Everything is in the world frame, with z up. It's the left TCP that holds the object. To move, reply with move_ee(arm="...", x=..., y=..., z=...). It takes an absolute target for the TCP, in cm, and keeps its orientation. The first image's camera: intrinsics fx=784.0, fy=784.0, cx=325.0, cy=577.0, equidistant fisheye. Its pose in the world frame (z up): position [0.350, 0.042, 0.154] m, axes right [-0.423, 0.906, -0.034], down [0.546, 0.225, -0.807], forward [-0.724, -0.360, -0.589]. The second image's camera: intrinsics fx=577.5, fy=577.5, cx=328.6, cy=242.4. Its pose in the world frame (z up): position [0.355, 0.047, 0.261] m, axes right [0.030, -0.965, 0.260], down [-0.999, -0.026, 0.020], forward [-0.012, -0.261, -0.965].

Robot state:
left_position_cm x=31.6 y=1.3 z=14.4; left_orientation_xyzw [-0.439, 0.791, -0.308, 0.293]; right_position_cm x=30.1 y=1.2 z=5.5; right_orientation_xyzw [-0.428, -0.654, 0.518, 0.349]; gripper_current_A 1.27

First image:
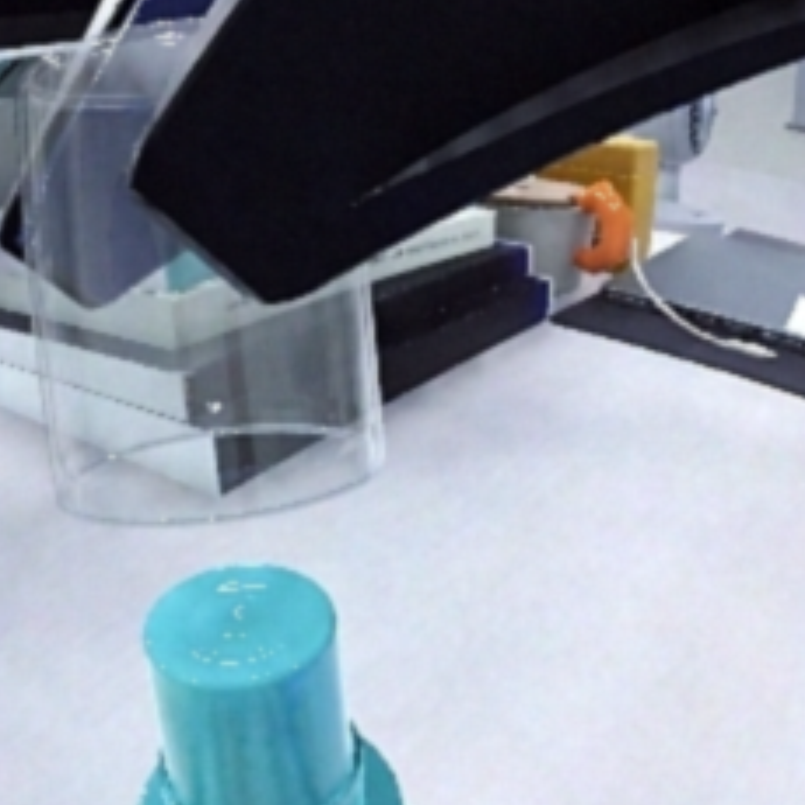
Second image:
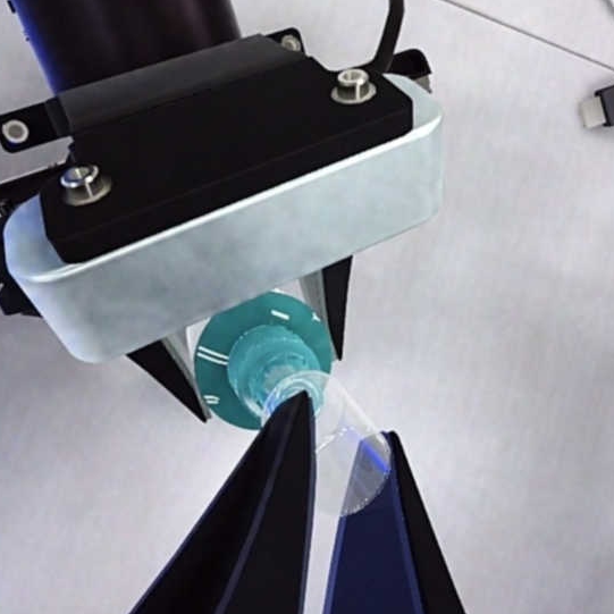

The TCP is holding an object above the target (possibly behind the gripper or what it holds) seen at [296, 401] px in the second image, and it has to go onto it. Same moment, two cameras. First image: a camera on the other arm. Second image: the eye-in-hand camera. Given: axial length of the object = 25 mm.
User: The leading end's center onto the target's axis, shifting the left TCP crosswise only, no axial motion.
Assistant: move_ee(arm="left", x=31.5, y=1.2, z=14.4)
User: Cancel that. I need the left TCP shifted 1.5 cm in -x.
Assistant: move_ee(arm="left", x=30.1, y=1.3, z=14.4)
